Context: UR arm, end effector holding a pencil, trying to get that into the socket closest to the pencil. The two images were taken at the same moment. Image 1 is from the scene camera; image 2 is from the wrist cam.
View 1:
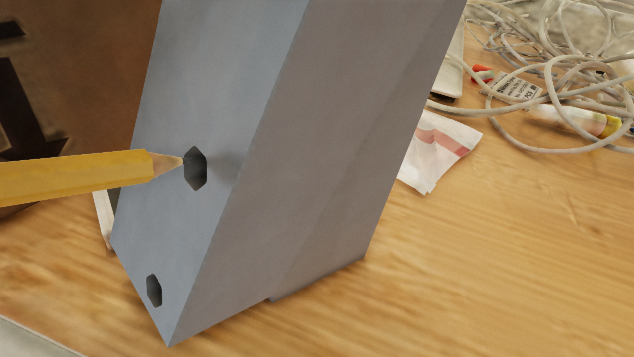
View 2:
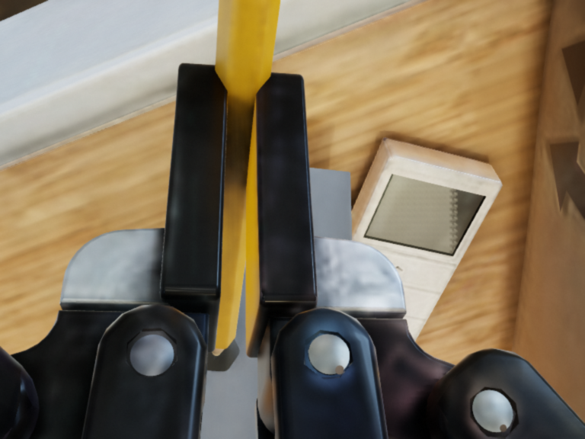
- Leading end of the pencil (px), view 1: [192, 159]
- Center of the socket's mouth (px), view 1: [194, 168]
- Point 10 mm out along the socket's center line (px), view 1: [157, 171]
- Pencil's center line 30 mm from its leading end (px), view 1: [51, 177]
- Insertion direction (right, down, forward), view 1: [0.63, -0.10, 0.77]
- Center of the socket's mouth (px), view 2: [215, 349]
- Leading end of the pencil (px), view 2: [215, 358]
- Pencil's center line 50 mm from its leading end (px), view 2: [228, 232]
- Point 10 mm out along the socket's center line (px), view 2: [217, 332]
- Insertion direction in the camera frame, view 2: [-0.13, 0.57, 0.81]
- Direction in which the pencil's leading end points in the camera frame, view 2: [-0.13, 0.63, 0.77]
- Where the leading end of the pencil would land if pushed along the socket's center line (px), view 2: [215, 361]
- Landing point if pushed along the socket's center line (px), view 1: [197, 159]

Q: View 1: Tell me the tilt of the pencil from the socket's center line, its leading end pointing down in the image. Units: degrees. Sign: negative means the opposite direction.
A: -3

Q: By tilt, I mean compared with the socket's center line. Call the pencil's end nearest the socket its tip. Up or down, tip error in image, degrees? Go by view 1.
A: Up 3°

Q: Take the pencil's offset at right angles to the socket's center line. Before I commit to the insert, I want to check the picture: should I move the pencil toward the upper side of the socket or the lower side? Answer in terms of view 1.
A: Move it toward the lower side in the picture.

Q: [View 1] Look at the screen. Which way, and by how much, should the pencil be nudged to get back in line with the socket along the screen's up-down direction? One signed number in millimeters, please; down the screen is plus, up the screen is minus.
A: +2.4 mm

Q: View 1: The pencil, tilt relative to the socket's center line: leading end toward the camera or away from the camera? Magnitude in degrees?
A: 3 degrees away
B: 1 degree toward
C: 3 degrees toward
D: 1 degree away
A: C

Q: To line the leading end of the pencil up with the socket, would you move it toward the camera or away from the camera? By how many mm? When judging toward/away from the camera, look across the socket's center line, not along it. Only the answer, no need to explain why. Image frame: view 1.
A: Away, 1.7 mm

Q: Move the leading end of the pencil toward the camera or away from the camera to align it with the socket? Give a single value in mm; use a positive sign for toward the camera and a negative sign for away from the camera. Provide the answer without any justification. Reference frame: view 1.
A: -1.7
